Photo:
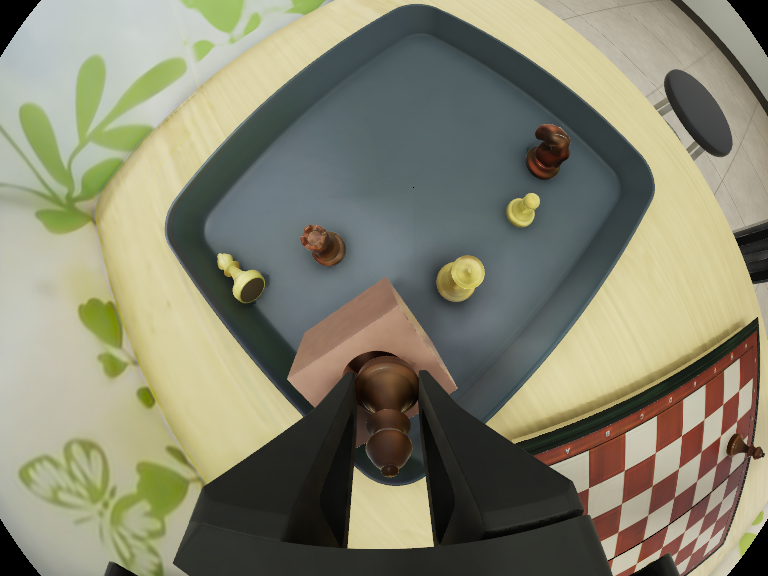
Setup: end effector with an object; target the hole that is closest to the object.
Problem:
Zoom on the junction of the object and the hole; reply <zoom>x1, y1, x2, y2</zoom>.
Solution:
<zoom>280, 270, 520, 510</zoom>
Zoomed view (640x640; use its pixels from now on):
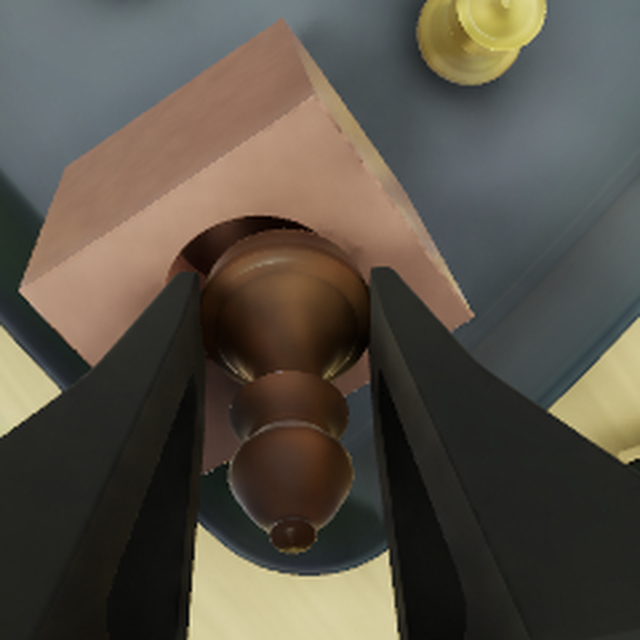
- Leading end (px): (285, 297)
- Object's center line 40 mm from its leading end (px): (291, 481)
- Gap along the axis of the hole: 3.2 mm
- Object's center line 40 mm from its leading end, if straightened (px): (320, 482)
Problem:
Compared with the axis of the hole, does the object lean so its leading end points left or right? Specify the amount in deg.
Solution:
Right, 4.5°
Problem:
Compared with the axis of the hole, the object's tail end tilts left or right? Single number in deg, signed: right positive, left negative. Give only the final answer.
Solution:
-4.5
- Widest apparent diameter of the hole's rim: 184 px
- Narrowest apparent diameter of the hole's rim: 153 px
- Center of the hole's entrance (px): (256, 297)
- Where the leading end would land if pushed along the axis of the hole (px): (283, 286)
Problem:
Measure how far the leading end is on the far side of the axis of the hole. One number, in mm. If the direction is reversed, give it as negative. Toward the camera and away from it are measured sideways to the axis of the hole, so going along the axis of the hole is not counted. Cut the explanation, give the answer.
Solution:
-1.2
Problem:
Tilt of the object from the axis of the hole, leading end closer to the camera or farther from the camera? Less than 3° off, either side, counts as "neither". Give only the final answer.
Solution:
neither
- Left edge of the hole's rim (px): (165, 309)
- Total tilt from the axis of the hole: 4.6°
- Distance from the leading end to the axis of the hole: 4.5 mm
